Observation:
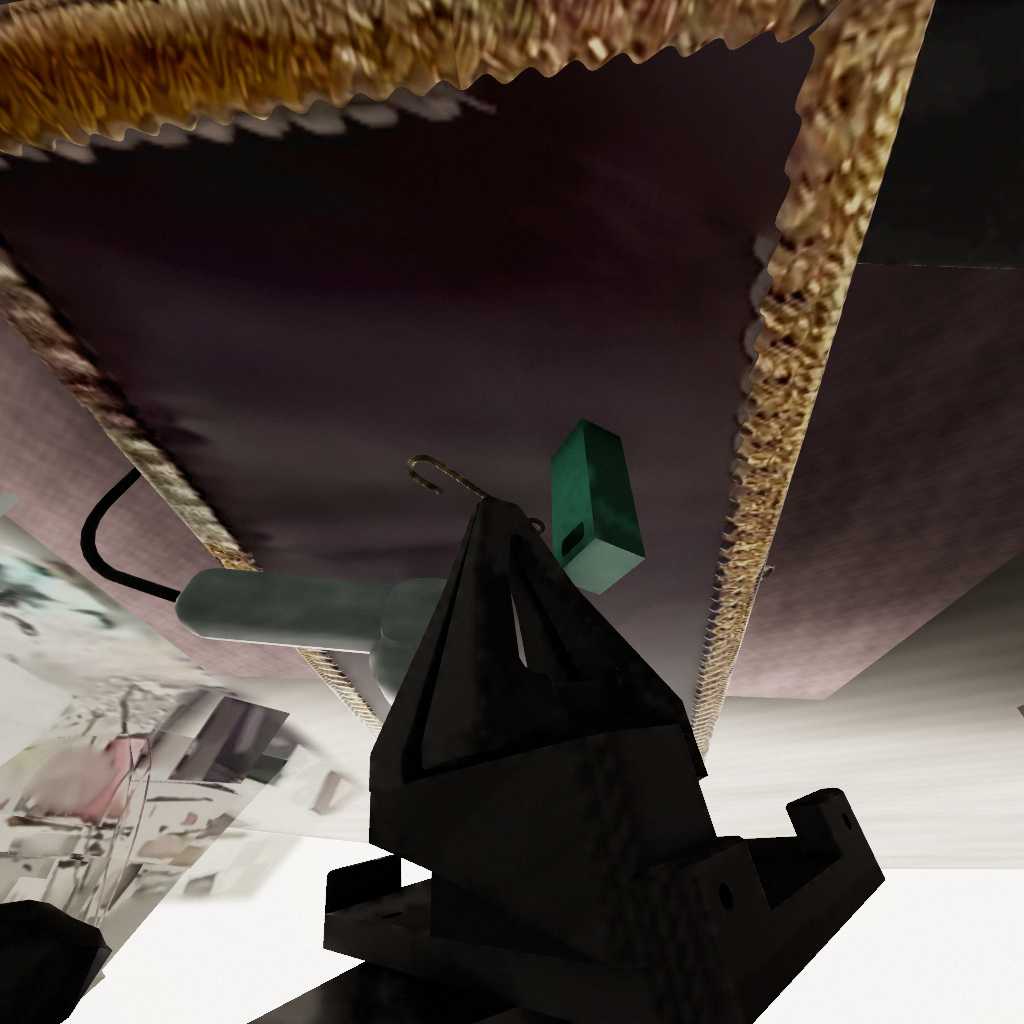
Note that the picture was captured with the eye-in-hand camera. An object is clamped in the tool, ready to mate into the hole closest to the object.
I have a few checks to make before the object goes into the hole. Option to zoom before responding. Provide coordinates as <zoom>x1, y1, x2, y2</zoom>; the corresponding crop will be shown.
<zoom>510, 490, 610, 590</zoom>
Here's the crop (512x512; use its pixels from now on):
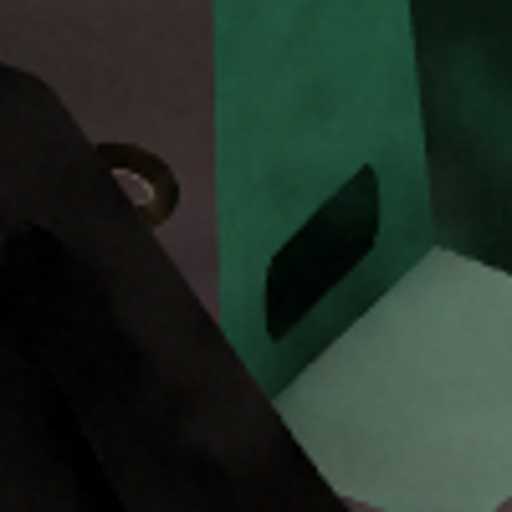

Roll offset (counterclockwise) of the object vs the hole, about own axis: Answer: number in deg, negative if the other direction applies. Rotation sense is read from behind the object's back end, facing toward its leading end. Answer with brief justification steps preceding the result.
Across its leading end, its midline runs from [137, 241] to [195, 198]
Matched to the hole, that would run from [137, 242] to [195, 196]
So it's rolled about 2° clockwise
Answer: -2

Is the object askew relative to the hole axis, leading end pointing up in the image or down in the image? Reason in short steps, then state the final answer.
Leading end at [166, 219]
10 mm back along its center line: [48, 146]
If it were straight, that would be at [35, 168]
The difference has a component of 25.6 px up in the image
At about 15.18 px/mm, that's 25.6 / 15.18 = 1.7 mm
Its back end leans asin(1.7 / 10) = 10° that way, so its leading end points down in the image
Answer: down

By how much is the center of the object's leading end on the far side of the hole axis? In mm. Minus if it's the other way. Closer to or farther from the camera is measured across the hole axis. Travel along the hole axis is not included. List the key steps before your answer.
Leading end at [166, 219], hole at [320, 252]
Gap along the axis ≈ 10.5 mm
Pushed straight in, it lands at [298, 271]
Its miss has a component of 13.6 px away from the camera
Scale that way ≈ 6.56 px/mm
Offset = 13.6 / 6.56 = 2.1 mm
Answer: 2.1

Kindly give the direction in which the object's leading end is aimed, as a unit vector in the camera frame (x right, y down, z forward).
[0.80, 0.50, 0.35]

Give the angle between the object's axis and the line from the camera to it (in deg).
65°
